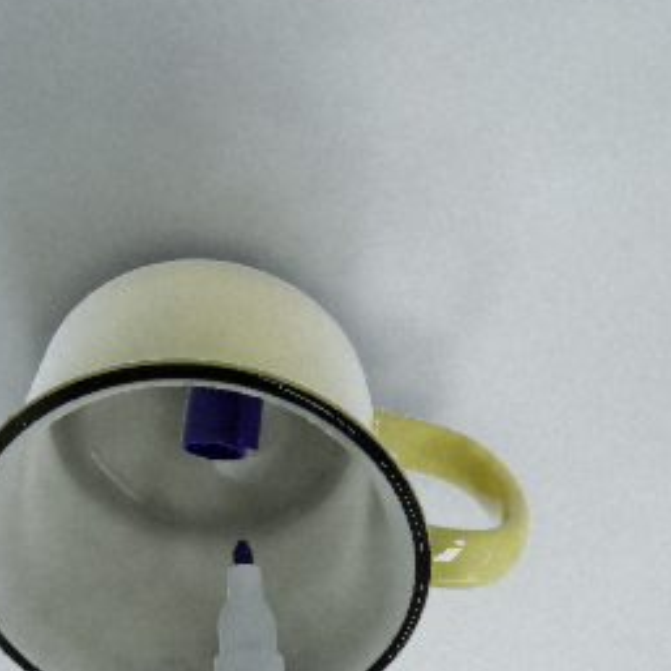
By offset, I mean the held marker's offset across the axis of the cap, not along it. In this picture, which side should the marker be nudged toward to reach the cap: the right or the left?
It should be nudged toward the left.
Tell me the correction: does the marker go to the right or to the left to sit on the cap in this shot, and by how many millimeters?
To the left, 9.1 millimeters
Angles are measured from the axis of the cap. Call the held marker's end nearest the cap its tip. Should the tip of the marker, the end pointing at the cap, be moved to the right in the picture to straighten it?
Yes
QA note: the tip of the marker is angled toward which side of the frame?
Left
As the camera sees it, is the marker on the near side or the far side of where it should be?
the near side
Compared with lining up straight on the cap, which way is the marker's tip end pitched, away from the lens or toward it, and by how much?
Away from the lens, 14°
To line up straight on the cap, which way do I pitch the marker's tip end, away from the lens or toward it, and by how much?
Toward the lens, 14°
